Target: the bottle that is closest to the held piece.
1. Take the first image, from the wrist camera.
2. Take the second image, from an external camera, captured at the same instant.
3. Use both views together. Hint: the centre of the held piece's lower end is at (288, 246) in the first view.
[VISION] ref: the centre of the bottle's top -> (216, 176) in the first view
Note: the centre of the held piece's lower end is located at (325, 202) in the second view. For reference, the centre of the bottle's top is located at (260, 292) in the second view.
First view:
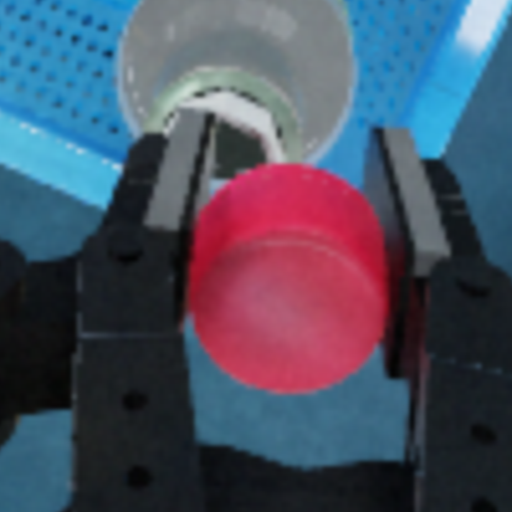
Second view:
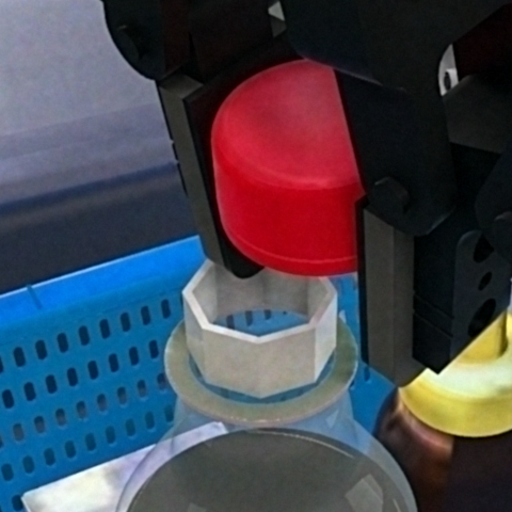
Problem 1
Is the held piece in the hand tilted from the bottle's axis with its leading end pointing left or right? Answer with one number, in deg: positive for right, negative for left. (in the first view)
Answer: -1
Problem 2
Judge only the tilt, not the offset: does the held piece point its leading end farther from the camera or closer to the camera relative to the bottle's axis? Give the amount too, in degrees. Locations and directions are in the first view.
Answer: 9° closer
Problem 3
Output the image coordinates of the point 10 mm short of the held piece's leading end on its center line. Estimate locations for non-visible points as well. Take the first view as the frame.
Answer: (288, 289)
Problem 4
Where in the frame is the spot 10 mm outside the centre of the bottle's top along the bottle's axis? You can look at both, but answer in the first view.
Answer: (211, 200)
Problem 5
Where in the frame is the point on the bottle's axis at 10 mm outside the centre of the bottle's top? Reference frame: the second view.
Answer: (258, 244)
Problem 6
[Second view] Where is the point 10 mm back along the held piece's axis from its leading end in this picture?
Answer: (319, 149)
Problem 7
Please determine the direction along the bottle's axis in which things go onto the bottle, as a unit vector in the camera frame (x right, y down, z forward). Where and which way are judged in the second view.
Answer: [-0.07, 0.73, 0.68]
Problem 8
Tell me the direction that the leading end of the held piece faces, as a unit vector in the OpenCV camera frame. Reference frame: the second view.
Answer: [0.01, 0.64, 0.77]
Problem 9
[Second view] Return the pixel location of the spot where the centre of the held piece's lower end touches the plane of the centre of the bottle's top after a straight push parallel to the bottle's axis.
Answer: (323, 328)
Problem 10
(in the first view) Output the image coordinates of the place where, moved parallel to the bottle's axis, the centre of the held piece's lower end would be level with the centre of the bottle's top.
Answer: (288, 180)
